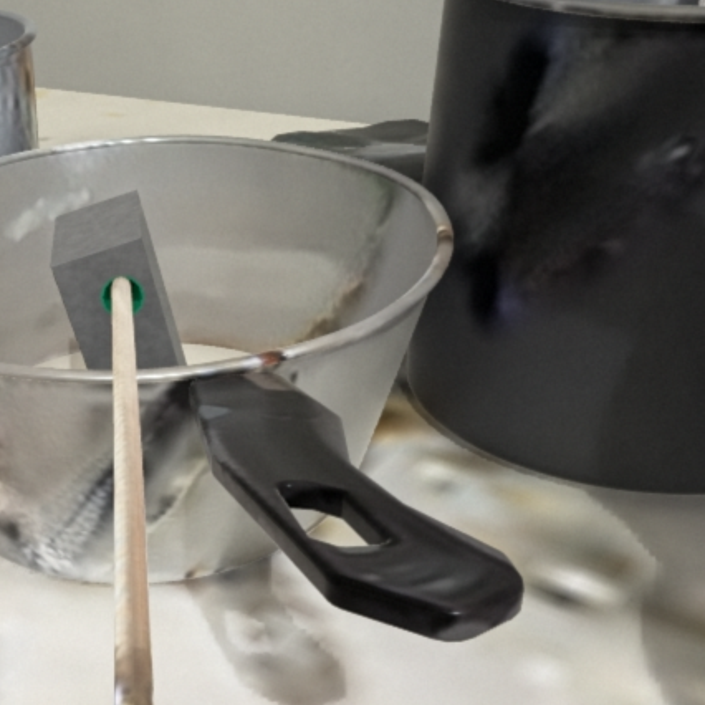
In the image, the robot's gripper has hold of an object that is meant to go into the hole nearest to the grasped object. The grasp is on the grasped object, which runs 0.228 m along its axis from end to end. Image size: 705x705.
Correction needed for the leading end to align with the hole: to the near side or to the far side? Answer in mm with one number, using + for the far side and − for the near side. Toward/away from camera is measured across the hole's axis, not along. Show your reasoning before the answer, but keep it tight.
Leading end at (121, 285), hole at (122, 297)
Gap along the axis ≈ 1.6 mm
Pushed straight in, it lands at (121, 283)
Its miss has a component of 13.7 px to the near side
Scale that way ≈ 3.47 px/mm
Offset = 13.7 / 3.47 = 3.9 mm
=> 3.9
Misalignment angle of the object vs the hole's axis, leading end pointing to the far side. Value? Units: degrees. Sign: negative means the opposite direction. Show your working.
If it were straight, the object would be seen about 22° from end-on
It's seen about 17° from end-on
Its rear end leans 22 - 17 = 5° to the near side, so its leading end points to the far side
=> 5
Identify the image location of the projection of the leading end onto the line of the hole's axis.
(122, 299)
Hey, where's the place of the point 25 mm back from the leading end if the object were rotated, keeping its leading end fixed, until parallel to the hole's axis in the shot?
(122, 323)
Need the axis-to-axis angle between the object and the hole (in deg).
5
